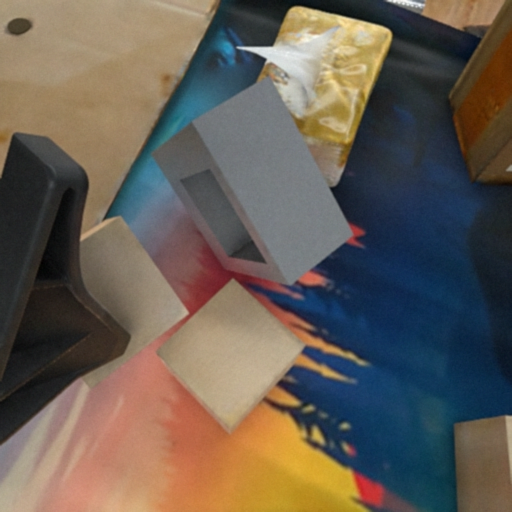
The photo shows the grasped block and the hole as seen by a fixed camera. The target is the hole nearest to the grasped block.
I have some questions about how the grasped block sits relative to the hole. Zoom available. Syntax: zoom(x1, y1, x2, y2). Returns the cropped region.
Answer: zoom(30, 110, 340, 420)
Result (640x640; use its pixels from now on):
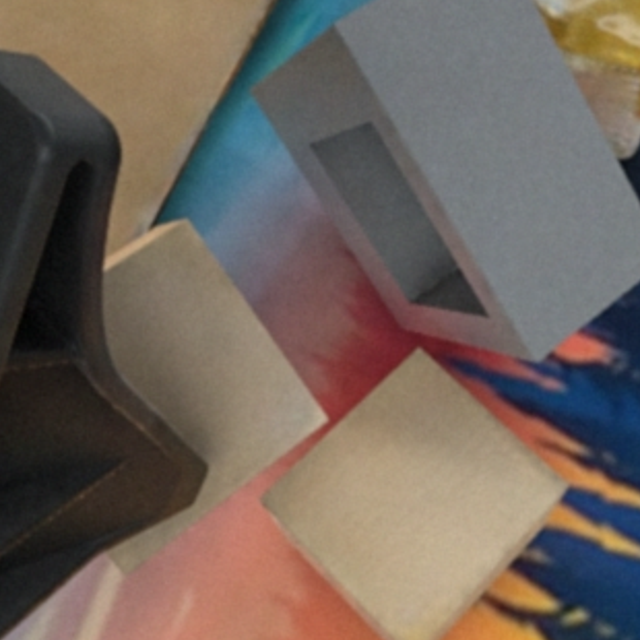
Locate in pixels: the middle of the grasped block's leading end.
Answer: (237, 315)
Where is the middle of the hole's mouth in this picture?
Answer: (392, 224)
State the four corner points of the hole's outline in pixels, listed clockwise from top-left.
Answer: (308, 144), (370, 120), (490, 318), (409, 303)
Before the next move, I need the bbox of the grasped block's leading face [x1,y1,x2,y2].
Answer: [158, 217, 329, 420]
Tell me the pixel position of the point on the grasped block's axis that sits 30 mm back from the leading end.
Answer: (138, 384)
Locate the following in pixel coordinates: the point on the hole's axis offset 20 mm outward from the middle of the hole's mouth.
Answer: (336, 263)
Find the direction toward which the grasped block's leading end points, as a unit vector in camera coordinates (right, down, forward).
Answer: [0.75, -0.58, 0.32]
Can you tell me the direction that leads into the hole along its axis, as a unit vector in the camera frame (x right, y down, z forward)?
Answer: [0.76, -0.57, 0.30]
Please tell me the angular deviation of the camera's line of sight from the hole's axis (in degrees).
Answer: 73°
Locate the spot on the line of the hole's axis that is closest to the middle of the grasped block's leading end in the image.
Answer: (244, 327)
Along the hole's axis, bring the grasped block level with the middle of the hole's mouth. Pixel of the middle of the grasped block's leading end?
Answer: (389, 210)
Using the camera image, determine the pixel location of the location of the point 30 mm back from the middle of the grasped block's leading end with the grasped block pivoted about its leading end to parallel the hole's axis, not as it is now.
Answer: (137, 383)
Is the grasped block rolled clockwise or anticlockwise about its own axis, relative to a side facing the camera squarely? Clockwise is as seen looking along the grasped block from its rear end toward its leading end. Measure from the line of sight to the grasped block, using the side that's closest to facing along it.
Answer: Clockwise
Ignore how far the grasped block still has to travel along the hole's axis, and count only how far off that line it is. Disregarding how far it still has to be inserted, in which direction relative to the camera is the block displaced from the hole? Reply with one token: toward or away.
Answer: toward
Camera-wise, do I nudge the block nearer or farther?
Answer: farther
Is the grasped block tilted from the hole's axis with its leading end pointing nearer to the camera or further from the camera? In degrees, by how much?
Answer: Further, 1°
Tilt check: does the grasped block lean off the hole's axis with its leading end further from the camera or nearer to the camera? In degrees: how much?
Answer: Further, 1°
